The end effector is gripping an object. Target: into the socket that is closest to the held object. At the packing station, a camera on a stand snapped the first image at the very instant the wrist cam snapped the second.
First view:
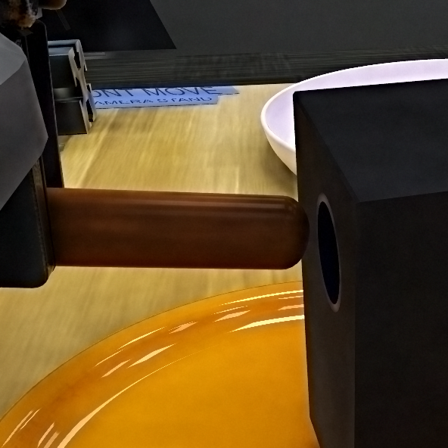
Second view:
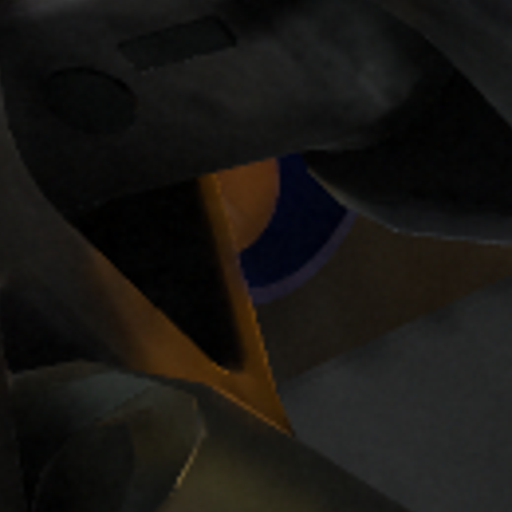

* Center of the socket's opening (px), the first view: [328, 254]
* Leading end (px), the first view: [309, 233]
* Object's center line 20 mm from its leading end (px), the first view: [194, 229]
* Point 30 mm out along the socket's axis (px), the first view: [161, 277]
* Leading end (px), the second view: [248, 211]
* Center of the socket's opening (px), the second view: [286, 187]
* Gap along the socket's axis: 3 mm
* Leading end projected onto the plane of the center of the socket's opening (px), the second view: [278, 237]
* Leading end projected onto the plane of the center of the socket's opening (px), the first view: [328, 231]
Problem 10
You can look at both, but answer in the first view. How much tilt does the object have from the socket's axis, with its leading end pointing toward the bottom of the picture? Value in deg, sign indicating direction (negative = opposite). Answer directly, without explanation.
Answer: +9.6
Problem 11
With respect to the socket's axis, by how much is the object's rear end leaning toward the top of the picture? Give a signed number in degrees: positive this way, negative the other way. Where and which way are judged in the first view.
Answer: +9.6
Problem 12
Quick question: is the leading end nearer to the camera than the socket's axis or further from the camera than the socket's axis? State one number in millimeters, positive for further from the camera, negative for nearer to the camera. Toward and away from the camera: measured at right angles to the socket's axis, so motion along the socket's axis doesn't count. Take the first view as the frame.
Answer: -3
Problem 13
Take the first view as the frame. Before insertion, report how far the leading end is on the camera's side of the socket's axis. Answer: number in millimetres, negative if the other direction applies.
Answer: +3
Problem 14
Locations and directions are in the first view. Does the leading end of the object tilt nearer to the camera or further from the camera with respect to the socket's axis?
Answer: Nearer
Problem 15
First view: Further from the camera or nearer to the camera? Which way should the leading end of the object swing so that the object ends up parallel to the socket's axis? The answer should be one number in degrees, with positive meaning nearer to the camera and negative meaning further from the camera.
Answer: -3.9
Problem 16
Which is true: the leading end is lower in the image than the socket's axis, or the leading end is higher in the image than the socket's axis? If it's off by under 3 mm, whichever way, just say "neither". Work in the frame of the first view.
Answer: Higher
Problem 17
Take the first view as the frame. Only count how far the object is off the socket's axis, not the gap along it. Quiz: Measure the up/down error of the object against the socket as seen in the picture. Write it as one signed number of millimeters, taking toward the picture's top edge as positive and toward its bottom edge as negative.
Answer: +4 mm
